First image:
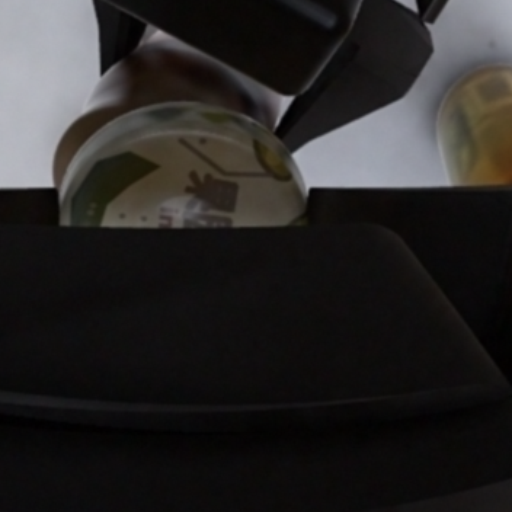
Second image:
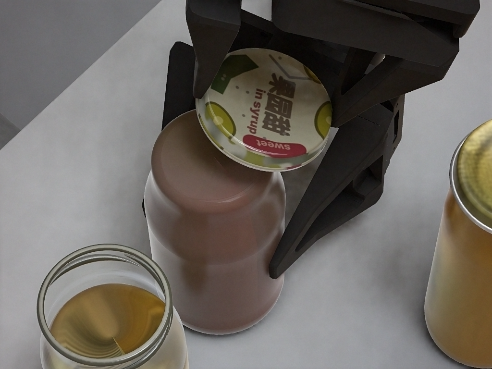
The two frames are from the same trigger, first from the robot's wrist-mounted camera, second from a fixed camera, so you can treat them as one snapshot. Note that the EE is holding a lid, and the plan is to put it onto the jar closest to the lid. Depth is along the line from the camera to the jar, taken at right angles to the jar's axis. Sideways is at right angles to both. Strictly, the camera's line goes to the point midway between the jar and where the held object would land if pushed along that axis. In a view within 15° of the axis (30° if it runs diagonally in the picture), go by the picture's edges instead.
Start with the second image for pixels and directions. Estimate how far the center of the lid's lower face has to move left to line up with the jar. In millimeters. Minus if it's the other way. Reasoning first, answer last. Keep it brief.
Leading end at (262, 114), jar at (212, 154)
Gap along the axis ≈ 18.4 mm
Pushed straight on, it lands at (262, 137)
Its miss has a component of 50.4 px right
Scale that way ≈ 2.33 px/mm
Offset = 50.4 / 2.33 = 21.6 mm
So: 21.6
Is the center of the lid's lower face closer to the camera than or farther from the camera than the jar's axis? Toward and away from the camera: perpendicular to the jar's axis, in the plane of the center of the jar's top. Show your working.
The second image: leading end at (262, 114), jar at (212, 154)
The first image: leading end at (183, 218), jar at (130, 199)
Let g be the gap along the axis, d the offset away from the second image's camera, and s the offset to the right in the second image
s ≈ 21.6 mm
In the second image it looks 15.9 mm out along the axis: 0.52 g + 0.85 d - 0.03 s = 15.9
In the first image it looks -3.3 mm out along the axis: 0.63 g - 0.63 d - 0.46 s = -3.3
Solving: g = 18.6 mm, d = 8.1 mm
So: farther
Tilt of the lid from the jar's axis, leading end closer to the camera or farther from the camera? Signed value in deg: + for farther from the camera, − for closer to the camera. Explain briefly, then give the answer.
Leading end at (262, 114)
10 mm back along its center line: (269, 100)
If it were straight, that would be at (262, 101)
The difference has a component of 1.1 px farther from the camera
At about 2.02 px/mm, that's 1.1 / 2.02 = 0.5 mm
Its rear end leans asin(0.5 / 10) = 3° that way, so its leading end points closer to the camera
So: -3
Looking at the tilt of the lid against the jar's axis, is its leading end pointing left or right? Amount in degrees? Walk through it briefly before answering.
Leading end at (262, 114)
10 mm back along its center line: (269, 100)
If it were straight, that would be at (262, 101)
The difference has a component of 6.9 px right
At about 2.41 px/mm, that's 6.9 / 2.41 = 2.9 mm
Its rear end leans asin(2.9 / 10) = 17° that way, so its leading end points left
So: left, 17 degrees
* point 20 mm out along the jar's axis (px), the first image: (102, 240)
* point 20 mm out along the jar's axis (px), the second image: (211, 129)
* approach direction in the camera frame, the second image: [0.01, 0.50, 0.86]
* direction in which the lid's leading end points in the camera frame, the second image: [-0.28, 0.53, 0.80]
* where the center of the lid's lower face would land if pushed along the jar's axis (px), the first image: (203, 180)
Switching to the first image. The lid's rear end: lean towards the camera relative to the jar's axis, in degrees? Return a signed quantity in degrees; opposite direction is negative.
12
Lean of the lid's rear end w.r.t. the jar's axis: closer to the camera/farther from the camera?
closer
